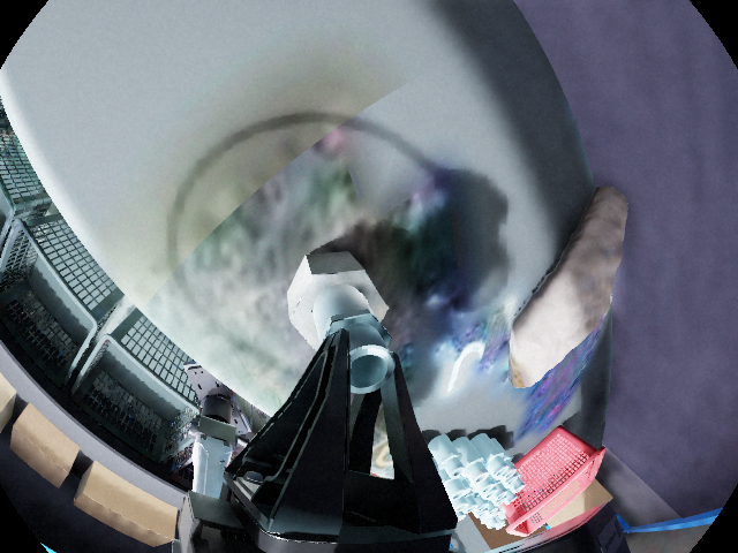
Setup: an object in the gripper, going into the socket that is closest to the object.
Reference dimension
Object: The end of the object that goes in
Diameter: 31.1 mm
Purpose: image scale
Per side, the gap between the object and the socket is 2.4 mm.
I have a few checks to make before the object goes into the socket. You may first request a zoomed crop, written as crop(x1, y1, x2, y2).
crop(250, 230, 430, 410)
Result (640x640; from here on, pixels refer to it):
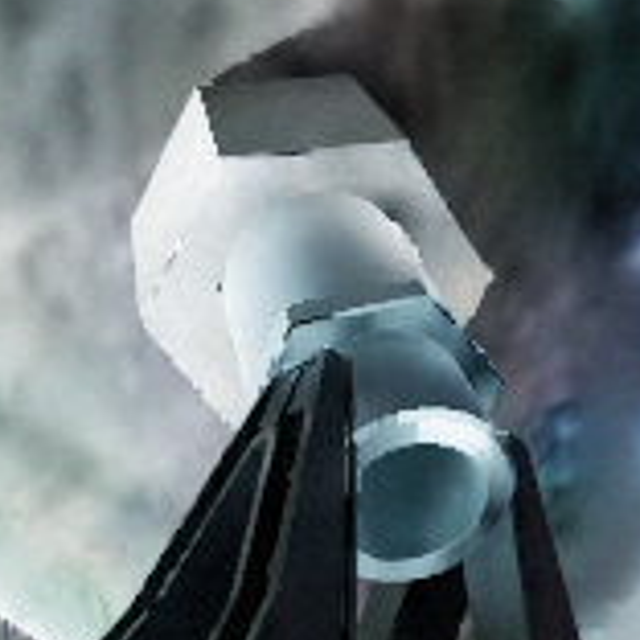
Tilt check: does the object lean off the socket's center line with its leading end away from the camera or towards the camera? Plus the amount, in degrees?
0 degrees
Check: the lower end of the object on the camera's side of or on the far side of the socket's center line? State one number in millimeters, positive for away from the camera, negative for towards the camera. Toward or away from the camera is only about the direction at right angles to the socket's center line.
-4.7
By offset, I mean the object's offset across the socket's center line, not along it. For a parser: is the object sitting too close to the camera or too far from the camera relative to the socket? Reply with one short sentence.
It is too close to the camera.
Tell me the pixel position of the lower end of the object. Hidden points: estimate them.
(316, 279)
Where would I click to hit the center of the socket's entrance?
(322, 300)
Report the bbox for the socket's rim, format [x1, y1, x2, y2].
[216, 200, 425, 392]
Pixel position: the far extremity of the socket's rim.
(359, 381)
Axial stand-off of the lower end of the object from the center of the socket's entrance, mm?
1.1 mm
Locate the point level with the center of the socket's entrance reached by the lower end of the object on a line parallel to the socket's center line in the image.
(315, 276)
